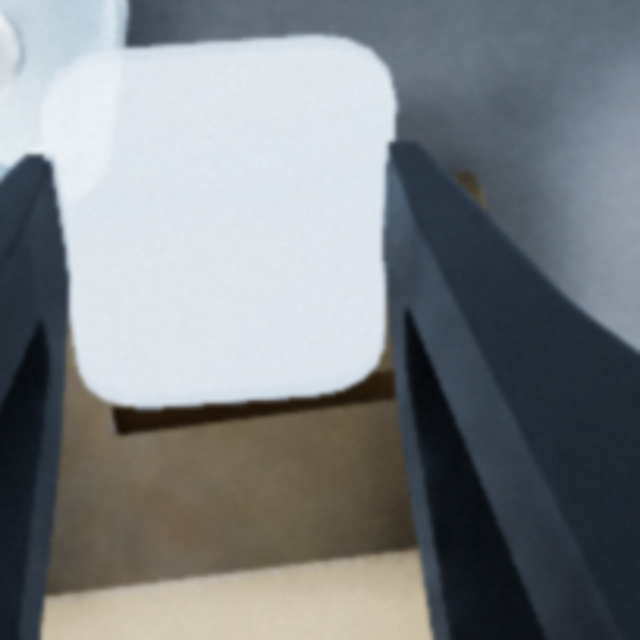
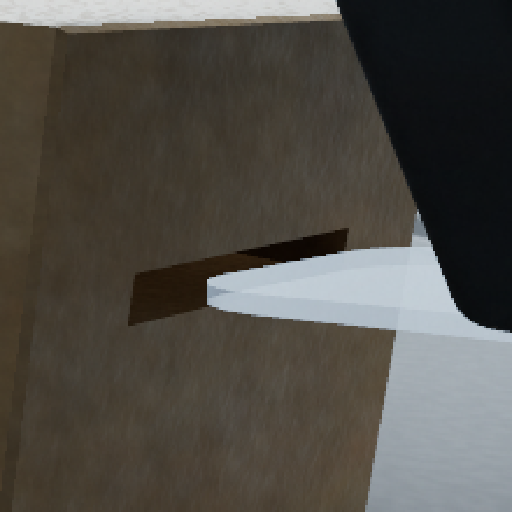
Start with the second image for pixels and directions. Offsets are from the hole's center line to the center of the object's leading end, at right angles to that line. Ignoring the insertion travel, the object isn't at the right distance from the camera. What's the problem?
It's too far from the camera.
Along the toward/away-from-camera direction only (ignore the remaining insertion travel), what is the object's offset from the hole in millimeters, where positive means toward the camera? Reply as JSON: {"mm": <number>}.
{"mm": -3.2}
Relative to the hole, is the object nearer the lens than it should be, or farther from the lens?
Farther
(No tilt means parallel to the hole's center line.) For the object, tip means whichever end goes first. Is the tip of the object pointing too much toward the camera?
No
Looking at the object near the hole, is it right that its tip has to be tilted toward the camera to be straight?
Yes
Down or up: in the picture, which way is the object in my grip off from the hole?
up
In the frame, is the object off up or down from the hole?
up
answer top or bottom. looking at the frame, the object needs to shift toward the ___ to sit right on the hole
bottom
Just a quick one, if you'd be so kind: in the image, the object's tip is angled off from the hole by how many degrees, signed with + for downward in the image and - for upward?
+7°
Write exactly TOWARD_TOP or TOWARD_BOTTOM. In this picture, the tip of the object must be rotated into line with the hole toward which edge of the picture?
TOWARD_TOP
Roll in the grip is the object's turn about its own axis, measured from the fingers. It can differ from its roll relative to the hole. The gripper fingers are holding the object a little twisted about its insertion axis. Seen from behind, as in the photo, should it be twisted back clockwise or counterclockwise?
Clockwise
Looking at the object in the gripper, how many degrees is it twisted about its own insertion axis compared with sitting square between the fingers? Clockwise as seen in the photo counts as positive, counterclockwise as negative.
-3°
